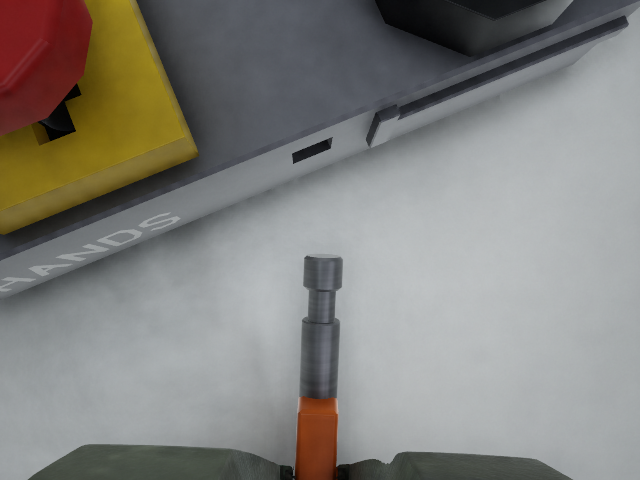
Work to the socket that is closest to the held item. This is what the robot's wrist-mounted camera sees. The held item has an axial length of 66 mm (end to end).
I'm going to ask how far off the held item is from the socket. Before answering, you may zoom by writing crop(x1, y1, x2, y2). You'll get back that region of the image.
crop(170, 90, 520, 440)
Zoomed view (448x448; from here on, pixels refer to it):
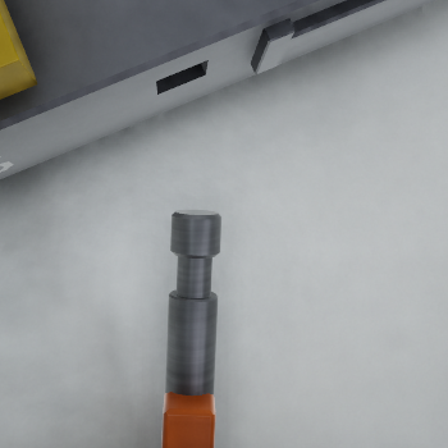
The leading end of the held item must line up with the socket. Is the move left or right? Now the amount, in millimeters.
right, 6 mm
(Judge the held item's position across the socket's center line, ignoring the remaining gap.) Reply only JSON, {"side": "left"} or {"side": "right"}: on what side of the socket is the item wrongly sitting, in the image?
{"side": "left"}
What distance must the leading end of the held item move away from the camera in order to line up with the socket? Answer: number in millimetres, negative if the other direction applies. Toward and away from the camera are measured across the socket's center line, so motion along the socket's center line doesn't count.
8
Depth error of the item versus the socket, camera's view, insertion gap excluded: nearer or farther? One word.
nearer
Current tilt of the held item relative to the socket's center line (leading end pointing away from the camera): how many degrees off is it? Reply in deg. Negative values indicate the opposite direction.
-10
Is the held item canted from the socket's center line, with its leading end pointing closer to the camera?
yes
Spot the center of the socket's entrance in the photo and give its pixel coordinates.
[181, 77]
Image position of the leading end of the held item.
[196, 212]
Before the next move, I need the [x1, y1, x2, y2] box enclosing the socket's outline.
[155, 59, 208, 94]
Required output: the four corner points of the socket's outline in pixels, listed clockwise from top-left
[155, 81], [208, 59], [205, 74], [157, 94]
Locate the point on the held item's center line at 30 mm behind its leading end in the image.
[189, 395]
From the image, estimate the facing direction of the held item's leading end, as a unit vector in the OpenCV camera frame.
[0.04, -0.99, -0.09]
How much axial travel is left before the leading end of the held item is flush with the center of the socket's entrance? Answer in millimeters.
23 mm
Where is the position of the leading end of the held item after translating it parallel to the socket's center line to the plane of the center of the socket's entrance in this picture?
[141, 81]
